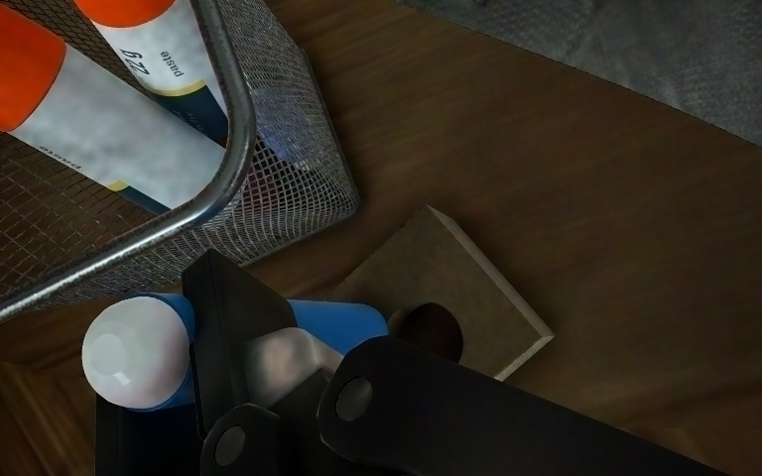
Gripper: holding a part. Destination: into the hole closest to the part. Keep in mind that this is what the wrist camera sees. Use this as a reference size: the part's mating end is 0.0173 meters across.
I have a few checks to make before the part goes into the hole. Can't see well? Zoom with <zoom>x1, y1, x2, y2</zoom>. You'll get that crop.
<zoom>180, 146, 510, 476</zoom>
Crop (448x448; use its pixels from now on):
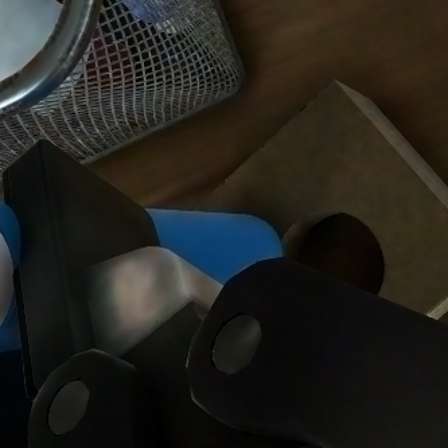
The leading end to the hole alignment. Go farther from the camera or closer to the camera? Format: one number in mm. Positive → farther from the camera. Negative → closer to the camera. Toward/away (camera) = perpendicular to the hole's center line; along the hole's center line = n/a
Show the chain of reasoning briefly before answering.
Leading end at (243, 256), hole at (328, 267)
Gap along the axis ≈ 4.1 mm
Pushed straight in, it lands at (250, 256)
Its miss has a component of 77.3 px farther from the camera
Scale that way ≈ 4.65 px/mm
Offset = 77.3 / 4.65 = 16.6 mm
So: -16.6
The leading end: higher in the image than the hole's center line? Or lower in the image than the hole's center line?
higher
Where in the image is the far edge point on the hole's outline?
(275, 269)
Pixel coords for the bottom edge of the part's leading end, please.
(246, 299)
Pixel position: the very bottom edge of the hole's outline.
(332, 324)
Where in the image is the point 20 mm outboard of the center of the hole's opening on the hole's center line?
(298, 269)
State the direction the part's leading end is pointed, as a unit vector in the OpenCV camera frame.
[0.32, 0.09, 0.94]
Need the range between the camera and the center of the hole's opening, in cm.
21.0 cm
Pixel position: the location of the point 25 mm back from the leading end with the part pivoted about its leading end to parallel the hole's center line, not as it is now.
(195, 258)
